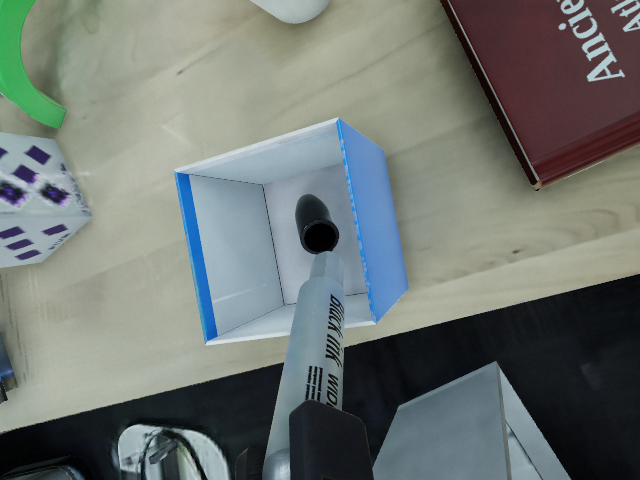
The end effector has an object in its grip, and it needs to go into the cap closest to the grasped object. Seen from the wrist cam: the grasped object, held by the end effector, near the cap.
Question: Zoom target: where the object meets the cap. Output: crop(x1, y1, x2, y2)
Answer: crop(250, 220, 410, 380)
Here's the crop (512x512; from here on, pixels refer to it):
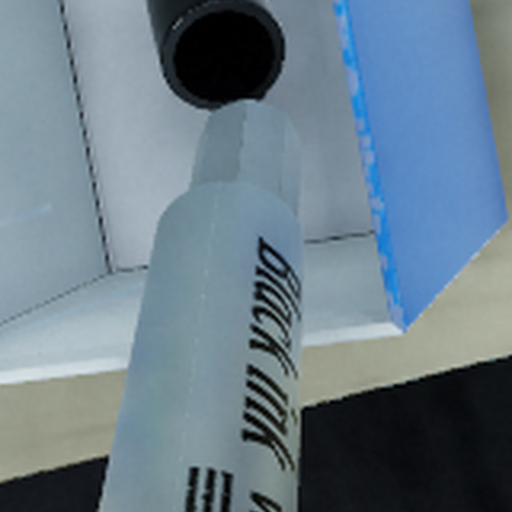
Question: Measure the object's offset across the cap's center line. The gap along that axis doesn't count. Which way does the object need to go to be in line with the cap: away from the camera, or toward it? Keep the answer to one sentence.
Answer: It needs to go toward the camera.
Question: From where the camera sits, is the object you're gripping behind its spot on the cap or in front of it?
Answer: Behind
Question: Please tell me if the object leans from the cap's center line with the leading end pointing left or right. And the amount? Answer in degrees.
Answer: 13° right
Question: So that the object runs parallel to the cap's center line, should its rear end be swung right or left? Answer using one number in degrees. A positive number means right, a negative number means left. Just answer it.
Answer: 13
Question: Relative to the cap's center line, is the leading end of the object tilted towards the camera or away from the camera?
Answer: away
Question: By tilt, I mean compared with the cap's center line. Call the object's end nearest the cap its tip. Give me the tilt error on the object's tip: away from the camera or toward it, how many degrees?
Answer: Away from the camera, 4°
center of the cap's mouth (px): (224, 56)
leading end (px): (249, 143)
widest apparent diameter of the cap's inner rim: 102 px
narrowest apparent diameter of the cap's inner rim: 89 px
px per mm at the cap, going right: 5.8
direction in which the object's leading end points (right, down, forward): [0.07, -0.46, 0.89]
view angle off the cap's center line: 29°
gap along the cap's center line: 27 mm
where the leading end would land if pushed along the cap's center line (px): (222, 65)
